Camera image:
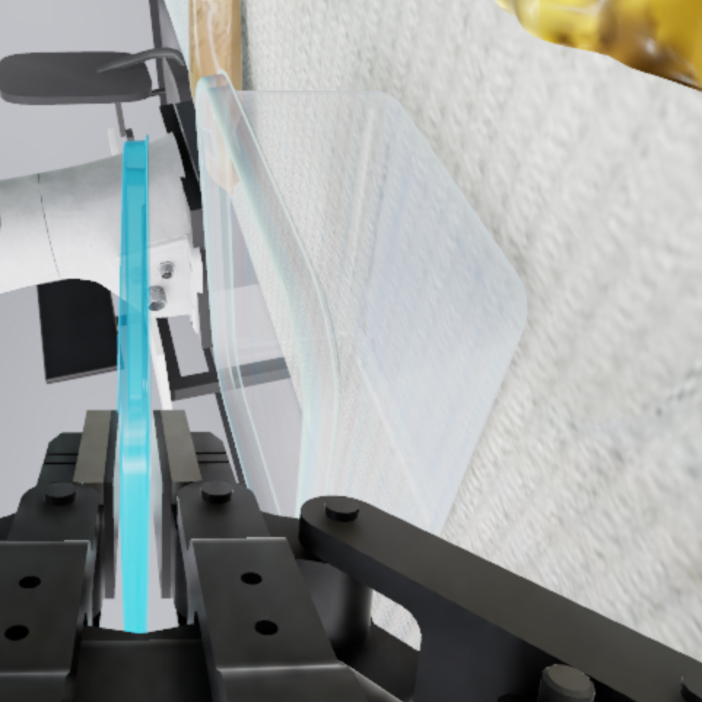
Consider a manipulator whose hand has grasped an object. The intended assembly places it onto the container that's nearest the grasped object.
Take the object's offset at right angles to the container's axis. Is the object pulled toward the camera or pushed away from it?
pushed

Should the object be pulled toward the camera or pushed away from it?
pulled

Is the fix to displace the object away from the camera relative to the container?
No

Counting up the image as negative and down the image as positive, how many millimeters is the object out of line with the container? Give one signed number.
+8 mm

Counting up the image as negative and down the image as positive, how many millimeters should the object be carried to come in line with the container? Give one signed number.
-8 mm

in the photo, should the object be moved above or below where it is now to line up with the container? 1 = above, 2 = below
1

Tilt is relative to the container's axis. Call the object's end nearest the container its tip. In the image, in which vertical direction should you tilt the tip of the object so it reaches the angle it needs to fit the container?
Up

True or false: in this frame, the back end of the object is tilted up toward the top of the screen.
True

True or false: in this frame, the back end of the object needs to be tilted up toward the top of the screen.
False
